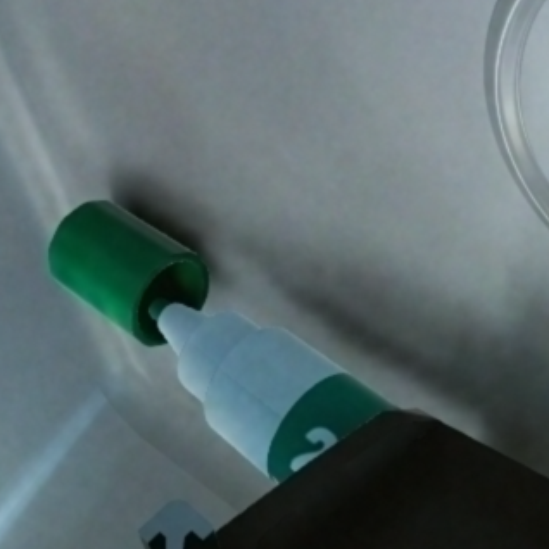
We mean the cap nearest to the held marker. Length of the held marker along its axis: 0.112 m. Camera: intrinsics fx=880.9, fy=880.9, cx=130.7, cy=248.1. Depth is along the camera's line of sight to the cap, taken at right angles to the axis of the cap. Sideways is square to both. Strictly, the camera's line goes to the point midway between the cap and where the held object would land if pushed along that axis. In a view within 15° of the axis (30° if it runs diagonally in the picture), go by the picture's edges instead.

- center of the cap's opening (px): x=172, y=301
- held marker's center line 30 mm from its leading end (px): x=291, y=411
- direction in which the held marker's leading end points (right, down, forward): [-0.59, -0.43, 0.68]

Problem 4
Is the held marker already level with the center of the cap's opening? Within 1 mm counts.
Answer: yes
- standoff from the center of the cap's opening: 0.8 mm
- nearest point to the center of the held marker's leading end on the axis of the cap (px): x=175, y=303
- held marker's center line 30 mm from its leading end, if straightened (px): x=298, y=404
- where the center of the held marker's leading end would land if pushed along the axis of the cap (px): x=152, y=303

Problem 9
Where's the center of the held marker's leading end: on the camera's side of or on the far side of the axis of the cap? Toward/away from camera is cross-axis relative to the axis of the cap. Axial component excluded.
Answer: camera's side

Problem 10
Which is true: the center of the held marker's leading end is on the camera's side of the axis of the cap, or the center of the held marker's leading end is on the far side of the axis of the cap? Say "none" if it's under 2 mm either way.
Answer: camera's side

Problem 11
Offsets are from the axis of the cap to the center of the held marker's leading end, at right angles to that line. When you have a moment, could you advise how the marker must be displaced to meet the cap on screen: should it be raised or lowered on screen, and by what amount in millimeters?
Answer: Raised, 2.1 mm

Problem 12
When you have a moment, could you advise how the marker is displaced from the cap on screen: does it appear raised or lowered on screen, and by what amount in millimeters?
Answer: Lowered, 2.1 mm

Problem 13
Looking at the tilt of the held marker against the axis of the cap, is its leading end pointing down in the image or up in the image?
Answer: up

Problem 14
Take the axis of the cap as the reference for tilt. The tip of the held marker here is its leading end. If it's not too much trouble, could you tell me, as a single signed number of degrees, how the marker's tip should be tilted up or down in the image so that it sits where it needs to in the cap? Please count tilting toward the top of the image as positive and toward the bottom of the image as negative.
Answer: -3°
